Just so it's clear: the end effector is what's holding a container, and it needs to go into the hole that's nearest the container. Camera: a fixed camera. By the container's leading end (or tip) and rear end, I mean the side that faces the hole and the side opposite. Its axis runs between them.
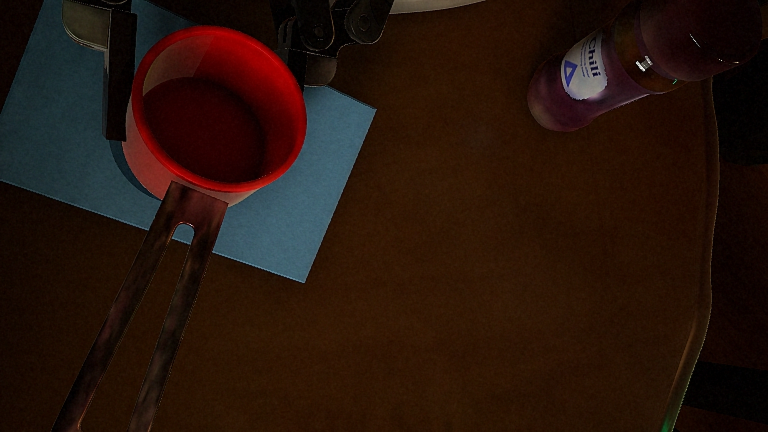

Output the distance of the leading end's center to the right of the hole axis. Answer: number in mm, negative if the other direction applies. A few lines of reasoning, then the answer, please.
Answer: Leading end at [199, 142], hole at [184, 137]
Gap along the axis ≈ 28.5 mm
Pushed straight in, it lands at [203, 140]
Its miss has a component of 18.9 px to the right
Scale that way ≈ 2.66 px/mm
Offset = 18.9 / 2.66 = 7.1 mm
Answer: +7.1

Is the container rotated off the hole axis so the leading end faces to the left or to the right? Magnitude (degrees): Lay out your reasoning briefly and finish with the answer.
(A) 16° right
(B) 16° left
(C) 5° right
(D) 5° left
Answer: Leading end at [199, 142]
30 mm back along its center line: [222, 113]
If it were straight, that would be at [194, 145]
The difference has a component of 29.1 px to the right
At about 3.54 px/mm, that's 29.1 / 3.54 = 8.2 mm
Its rear end leans asin(8.2 / 30) = 16° that way, so its leading end points to the left
Answer: B

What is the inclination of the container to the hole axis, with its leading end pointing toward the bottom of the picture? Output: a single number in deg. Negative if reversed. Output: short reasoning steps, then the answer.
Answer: Leading end at [199, 142]
30 mm back along its center line: [222, 113]
If it were straight, that would be at [194, 145]
The difference has a component of 31.2 px toward the top of the picture
At about 3.41 px/mm, that's 31.2 / 3.41 = 9.1 mm
Its rear end leans asin(9.1 / 30) = 18° that way, so its leading end points toward the bottom of the picture
Answer: +18
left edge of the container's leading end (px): [120, 136]
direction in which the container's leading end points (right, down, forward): [-0.52, 0.17, 0.84]
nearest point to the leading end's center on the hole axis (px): [177, 139]
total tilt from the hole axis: 24°
